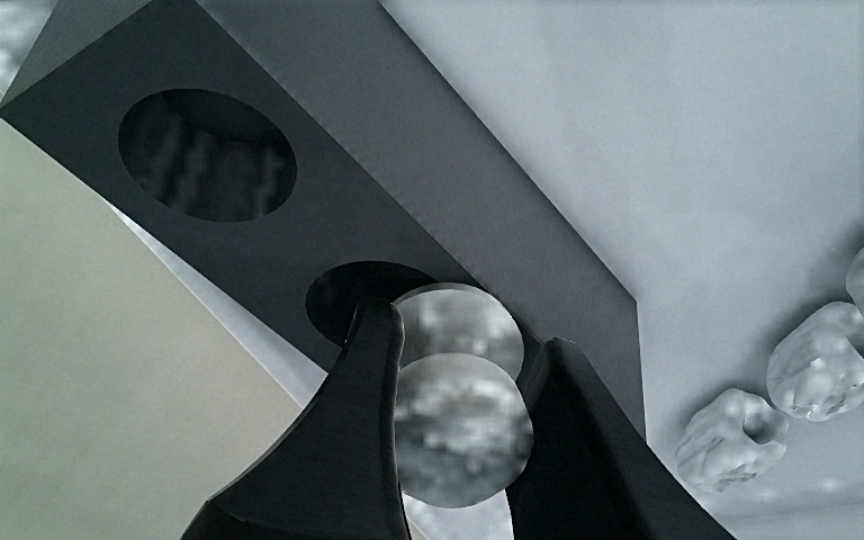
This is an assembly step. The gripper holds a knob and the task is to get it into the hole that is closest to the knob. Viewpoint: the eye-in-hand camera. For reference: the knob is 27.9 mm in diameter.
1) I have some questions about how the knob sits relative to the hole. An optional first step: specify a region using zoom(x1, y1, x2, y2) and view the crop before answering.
zoom(140, 10, 670, 540)
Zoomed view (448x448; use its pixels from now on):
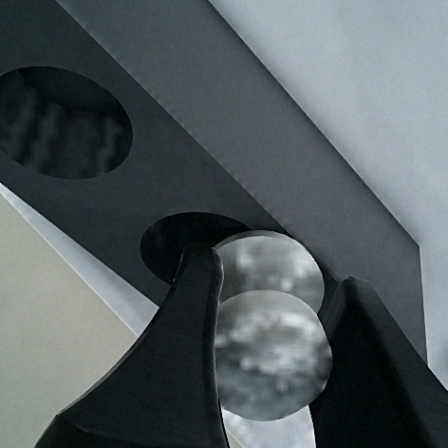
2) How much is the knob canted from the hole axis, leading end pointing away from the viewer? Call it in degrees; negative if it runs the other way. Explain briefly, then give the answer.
If it were straight, the knob would be seen about 53° from end-on
It's seen about 35° from end-on
Its tail end leans 53 - 35 = 18° toward the viewer, so its leading end points away from the viewer
=> 18
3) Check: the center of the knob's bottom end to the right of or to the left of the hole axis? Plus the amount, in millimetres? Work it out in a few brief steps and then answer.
Leading end at (257, 281), hole at (204, 255)
Gap along the axis ≈ 5.0 mm
Pushed straight in, it lands at (259, 263)
Its miss has a component of 55.6 px to the right
Scale that way ≈ 4.54 px/mm
Offset = 55.6 / 4.54 = 12.2 mm
=> right, 12.2 mm
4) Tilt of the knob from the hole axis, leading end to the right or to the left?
left
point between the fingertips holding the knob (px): (264, 306)
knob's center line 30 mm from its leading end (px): (264, 374)
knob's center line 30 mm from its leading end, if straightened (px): (246, 405)
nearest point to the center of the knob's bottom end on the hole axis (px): (201, 273)
